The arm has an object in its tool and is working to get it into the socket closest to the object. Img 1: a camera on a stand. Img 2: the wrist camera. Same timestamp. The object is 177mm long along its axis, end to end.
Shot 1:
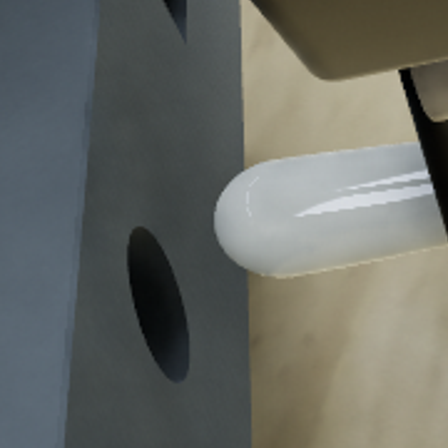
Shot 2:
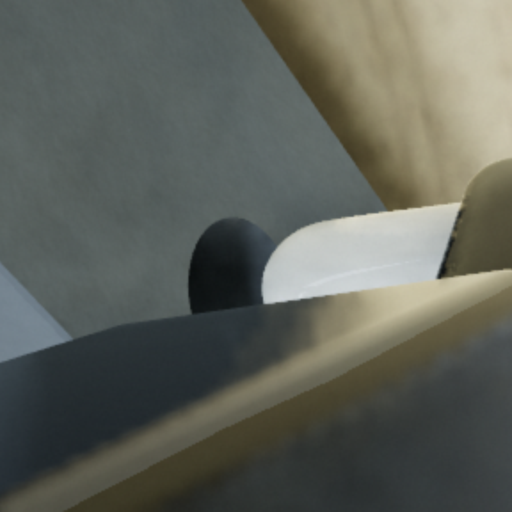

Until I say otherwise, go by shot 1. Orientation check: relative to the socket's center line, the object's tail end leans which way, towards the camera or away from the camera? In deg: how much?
1° towards
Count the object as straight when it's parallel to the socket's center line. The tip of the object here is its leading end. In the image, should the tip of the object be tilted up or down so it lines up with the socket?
down
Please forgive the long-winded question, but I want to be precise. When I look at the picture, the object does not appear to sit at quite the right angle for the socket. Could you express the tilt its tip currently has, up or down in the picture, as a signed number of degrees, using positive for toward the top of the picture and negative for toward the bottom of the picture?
+7°
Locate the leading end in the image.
(216, 228)
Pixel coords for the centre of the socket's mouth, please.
(159, 304)
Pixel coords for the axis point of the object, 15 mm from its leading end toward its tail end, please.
(347, 206)
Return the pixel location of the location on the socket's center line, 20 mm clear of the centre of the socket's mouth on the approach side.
(326, 256)
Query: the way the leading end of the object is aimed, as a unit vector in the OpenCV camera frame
[-0.94, 0.16, 0.29]
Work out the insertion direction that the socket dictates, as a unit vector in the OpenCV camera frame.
[-0.92, 0.27, 0.28]
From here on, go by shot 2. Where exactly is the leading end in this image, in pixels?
(271, 296)
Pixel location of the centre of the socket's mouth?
(244, 298)
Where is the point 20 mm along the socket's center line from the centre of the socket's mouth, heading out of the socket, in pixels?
(391, 274)
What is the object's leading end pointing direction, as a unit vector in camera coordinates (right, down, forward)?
[-0.88, 0.17, 0.45]
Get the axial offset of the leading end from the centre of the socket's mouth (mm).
8.9
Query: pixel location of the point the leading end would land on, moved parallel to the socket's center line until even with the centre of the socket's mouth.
(207, 306)
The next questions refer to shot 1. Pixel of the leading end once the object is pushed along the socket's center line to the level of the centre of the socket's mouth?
(143, 249)
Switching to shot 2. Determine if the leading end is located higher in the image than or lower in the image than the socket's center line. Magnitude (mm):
0.2 mm lower
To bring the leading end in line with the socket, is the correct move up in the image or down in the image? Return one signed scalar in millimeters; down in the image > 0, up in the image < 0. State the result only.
-0.2
